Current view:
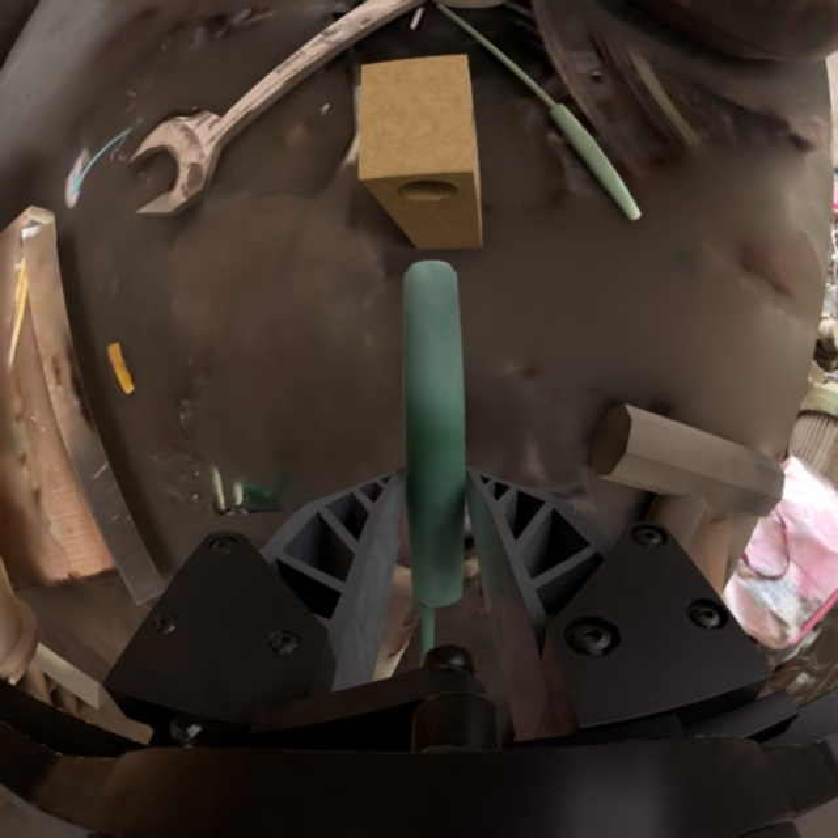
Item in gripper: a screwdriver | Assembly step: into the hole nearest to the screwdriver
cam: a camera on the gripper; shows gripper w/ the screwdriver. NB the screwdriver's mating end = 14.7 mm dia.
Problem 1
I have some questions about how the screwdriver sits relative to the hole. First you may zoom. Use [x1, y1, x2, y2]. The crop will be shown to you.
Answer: [270, 130, 630, 490]
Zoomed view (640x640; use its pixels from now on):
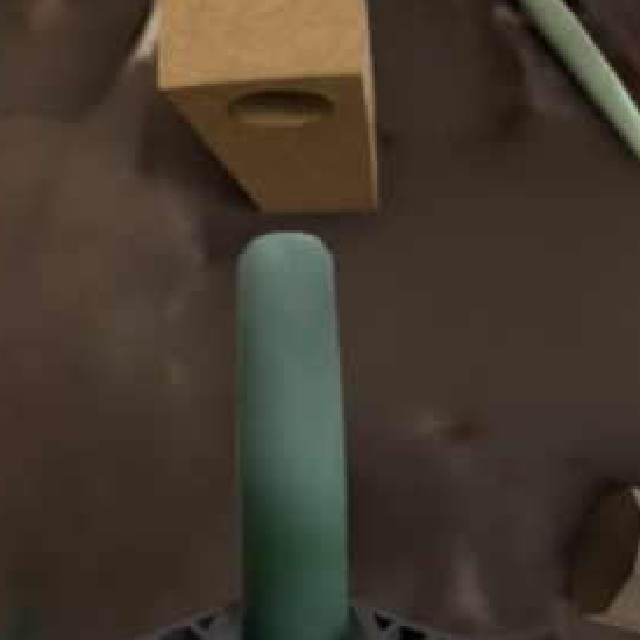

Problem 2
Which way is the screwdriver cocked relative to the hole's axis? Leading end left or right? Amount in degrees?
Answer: 0°

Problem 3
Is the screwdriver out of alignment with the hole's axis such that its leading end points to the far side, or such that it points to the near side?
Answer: far side

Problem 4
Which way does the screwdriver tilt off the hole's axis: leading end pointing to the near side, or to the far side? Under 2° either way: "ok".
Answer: far side

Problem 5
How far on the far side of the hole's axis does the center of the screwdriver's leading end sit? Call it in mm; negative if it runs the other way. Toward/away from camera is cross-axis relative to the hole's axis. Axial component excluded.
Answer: 1

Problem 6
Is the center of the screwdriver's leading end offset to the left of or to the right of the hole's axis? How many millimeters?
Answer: 0 mm
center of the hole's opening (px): [280, 109]
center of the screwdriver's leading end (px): [284, 236]
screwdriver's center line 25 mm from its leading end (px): [288, 399]
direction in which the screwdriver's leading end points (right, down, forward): [-0.02, -1.00, -0.05]
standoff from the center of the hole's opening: 21 mm
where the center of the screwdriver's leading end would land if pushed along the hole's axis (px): [282, 110]
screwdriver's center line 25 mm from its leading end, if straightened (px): [287, 400]
